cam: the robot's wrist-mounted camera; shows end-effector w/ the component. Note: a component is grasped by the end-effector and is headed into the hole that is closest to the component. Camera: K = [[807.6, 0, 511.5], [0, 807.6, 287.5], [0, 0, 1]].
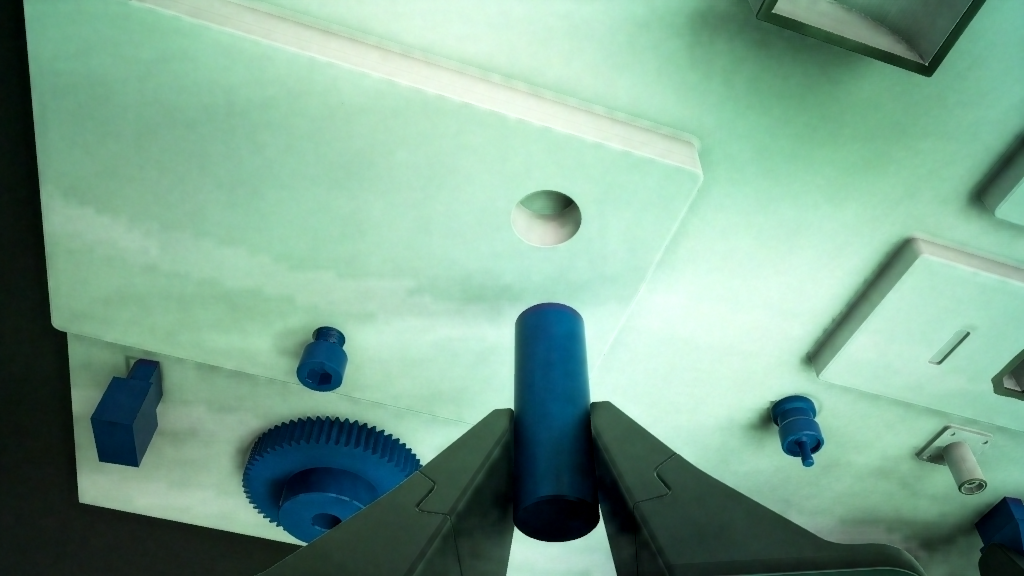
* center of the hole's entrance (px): [546, 219]
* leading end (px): [549, 326]
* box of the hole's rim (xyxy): [511, 190, 581, 246]
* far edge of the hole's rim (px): [546, 247]
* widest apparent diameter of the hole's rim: 69 px
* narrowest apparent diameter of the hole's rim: 56 px
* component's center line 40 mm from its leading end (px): [554, 478]
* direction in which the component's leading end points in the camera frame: [0.01, -0.68, 0.73]
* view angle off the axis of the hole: 36 degrees

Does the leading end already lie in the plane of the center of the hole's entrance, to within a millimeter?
no
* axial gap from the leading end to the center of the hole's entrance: 27 mm
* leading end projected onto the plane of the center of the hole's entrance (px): [549, 250]
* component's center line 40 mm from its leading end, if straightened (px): [549, 474]

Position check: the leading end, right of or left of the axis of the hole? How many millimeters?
right, 1 mm

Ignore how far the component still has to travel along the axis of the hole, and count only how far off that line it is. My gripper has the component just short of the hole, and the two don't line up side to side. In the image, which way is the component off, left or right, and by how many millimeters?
Right, 1 mm

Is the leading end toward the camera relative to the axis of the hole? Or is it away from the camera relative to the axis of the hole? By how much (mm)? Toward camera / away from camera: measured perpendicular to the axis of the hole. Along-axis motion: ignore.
away, 9 mm

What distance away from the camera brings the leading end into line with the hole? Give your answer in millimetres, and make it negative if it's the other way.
-9

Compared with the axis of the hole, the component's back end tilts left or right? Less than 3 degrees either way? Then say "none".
none

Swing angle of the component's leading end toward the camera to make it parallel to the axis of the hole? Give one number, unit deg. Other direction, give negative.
-2

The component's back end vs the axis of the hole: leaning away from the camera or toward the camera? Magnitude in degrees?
away, 2 degrees
